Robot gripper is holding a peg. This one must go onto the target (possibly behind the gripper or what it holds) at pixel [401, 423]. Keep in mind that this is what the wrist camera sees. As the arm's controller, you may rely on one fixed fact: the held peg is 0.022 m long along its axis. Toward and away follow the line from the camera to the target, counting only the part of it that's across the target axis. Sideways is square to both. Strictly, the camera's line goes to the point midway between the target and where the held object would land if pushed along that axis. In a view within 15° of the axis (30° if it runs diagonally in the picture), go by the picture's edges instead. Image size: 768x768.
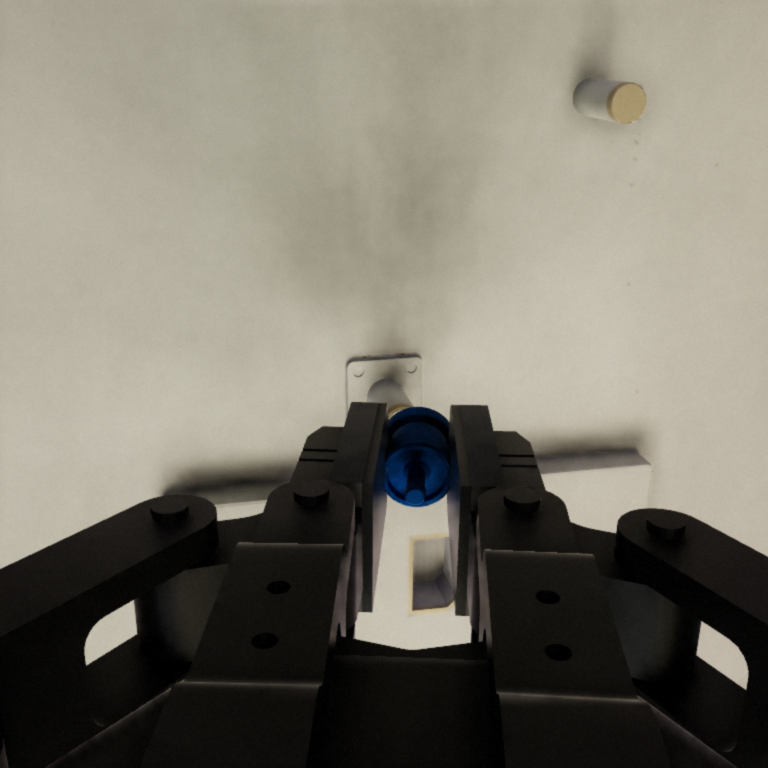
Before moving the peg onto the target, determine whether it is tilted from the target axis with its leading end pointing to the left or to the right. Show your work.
Leading end at (418, 437)
20 mm back along its center line: (416, 490)
If it were straight, that would be at (446, 485)
The difference has a component of 29.2 px to the left
At about 5.71 px/mm, that's 29.2 / 5.71 = 5.1 mm
Its back end leans asin(5.1 / 20) = 15° that way, so its leading end points to the right
So: Right
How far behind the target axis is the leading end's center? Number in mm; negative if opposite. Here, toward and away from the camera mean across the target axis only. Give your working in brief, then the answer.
Leading end at (418, 437), target at (401, 423)
Gap along the axis ≈ 11.8 mm
Pushed straight on, it lands at (405, 413)
Its miss has a component of 7.6 px toward the viewer
Scale that way ≈ 4.25 px/mm
Offset = 7.6 / 4.25 = 1.8 mm
So: -1.8
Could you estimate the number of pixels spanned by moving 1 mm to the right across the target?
4.8
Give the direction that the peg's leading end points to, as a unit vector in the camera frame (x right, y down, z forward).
[0.06, -0.42, 0.91]
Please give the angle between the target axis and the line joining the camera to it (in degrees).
28°
